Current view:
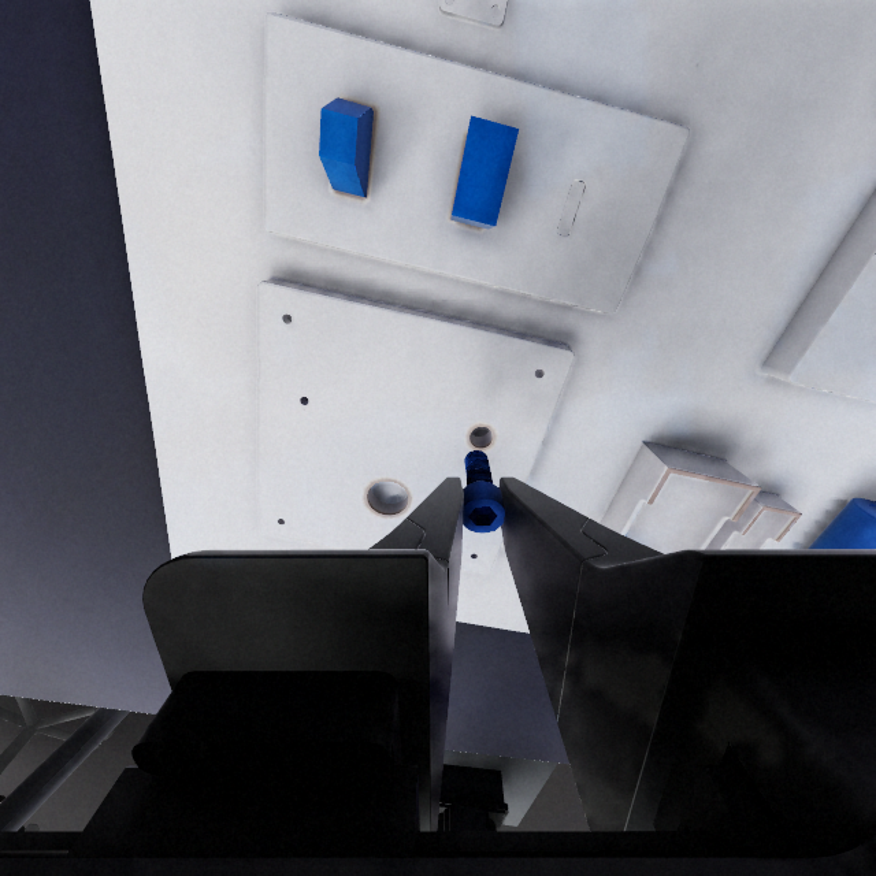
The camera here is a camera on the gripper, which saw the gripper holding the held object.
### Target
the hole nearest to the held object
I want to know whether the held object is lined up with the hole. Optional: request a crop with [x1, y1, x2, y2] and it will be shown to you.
[400, 390, 540, 530]
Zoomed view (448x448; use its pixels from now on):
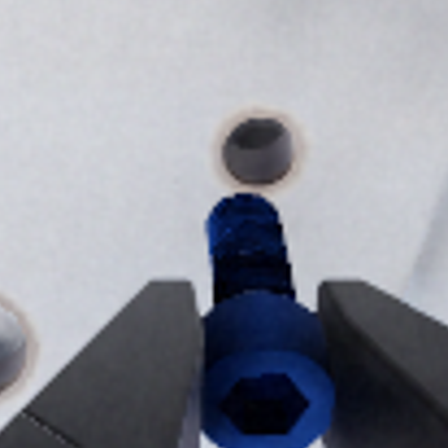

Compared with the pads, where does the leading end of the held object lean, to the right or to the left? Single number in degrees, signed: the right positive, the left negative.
1

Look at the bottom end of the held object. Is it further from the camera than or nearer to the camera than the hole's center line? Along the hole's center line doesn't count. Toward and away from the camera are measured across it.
Nearer

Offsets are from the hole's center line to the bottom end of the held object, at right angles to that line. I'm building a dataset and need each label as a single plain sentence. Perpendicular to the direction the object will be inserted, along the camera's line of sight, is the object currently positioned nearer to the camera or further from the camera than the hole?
It is positioned nearer to the camera.

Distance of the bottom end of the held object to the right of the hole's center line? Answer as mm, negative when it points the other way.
-3.0

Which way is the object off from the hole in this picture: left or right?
left
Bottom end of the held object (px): x=242, y=222
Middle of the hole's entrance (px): x=259, y=152
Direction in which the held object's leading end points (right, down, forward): [0.02, -0.50, 0.87]
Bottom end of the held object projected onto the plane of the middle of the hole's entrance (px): x=230, y=127
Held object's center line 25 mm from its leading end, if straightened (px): x=261, y=370
